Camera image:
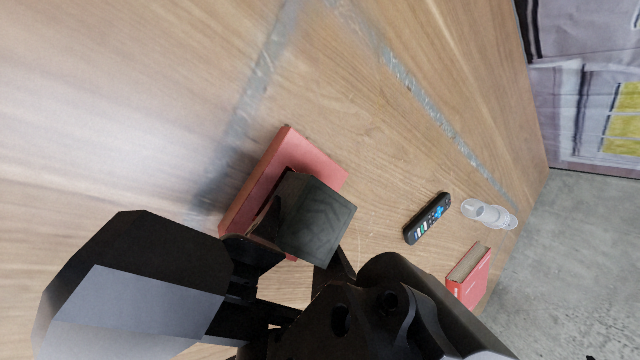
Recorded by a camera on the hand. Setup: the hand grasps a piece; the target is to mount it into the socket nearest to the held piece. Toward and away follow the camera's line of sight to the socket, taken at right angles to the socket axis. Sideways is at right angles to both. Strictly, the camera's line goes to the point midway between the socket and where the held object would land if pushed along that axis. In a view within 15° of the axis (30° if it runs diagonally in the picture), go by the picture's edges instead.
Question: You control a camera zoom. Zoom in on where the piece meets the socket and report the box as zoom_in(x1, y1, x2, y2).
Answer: zoom_in(220, 130, 350, 260)
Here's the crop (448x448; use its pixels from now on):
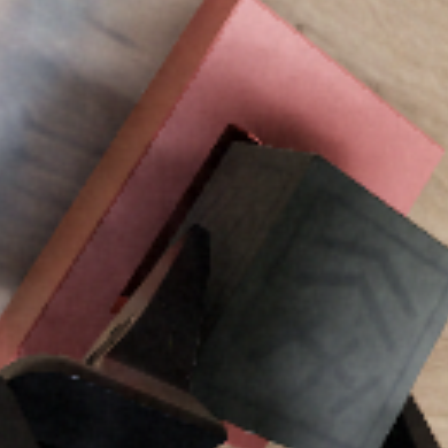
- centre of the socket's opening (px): x=250, y=256
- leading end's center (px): x=254, y=271
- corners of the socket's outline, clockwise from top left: x=229, y=120, x=368, y=210, x=268, y=374, x=108, y=312
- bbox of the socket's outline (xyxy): [108, 120, 368, 374]
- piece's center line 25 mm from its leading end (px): x=290, y=293
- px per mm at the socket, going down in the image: 3.5
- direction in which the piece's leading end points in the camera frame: [-0.48, -0.09, 0.87]
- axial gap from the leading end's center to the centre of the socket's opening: 0.0077 m
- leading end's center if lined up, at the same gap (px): x=261, y=266
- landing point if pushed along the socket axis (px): x=244, y=261
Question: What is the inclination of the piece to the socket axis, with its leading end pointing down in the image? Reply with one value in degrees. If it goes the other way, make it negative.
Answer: 5.1
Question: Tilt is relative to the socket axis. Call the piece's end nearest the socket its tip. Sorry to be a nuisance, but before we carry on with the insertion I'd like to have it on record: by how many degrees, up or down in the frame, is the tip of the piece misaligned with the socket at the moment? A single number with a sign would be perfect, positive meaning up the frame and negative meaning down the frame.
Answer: -5.1°
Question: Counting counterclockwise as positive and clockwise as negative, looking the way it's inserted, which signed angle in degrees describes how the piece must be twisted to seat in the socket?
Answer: 2.5°
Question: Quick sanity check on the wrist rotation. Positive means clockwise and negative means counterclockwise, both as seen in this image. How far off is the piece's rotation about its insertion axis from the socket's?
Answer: 2.5°
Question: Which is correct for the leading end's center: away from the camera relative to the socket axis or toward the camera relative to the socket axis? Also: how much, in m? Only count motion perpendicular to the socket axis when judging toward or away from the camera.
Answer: toward, 0.0003 m
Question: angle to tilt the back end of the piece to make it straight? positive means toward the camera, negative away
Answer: -8.6°
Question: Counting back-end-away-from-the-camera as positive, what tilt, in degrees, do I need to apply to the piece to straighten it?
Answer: 8.6 degrees
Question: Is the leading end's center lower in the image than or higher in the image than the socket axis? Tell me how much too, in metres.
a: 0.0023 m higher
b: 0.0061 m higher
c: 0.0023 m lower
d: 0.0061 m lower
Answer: c
